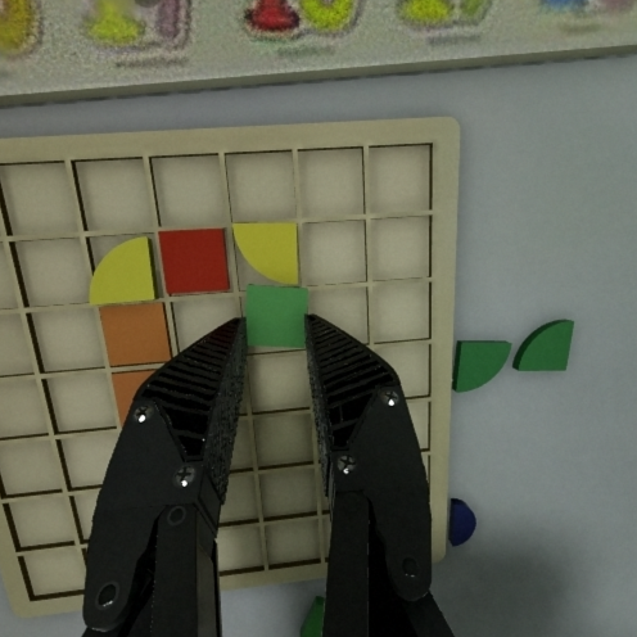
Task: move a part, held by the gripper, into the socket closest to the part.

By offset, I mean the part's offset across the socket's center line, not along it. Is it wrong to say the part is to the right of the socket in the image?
No
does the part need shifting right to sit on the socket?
no
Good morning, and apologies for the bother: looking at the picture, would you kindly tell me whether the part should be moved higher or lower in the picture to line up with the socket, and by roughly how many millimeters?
Lower, by 4.3 mm
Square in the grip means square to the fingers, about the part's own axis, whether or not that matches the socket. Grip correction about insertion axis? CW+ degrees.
-6°
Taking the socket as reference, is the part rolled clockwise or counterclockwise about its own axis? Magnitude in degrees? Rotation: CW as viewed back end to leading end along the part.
Clockwise, 8 degrees
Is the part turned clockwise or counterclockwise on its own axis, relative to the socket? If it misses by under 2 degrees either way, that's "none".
Clockwise
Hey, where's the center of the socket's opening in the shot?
(273, 324)
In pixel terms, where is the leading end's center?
(276, 315)
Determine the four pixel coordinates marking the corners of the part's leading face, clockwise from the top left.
(248, 284), (308, 288), (304, 345), (245, 342)
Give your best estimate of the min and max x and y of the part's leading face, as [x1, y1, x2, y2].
[245, 284, 308, 345]
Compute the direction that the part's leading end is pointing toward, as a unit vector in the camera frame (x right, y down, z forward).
[-0.06, -0.16, 0.99]
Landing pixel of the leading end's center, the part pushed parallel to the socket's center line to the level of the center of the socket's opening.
(276, 314)
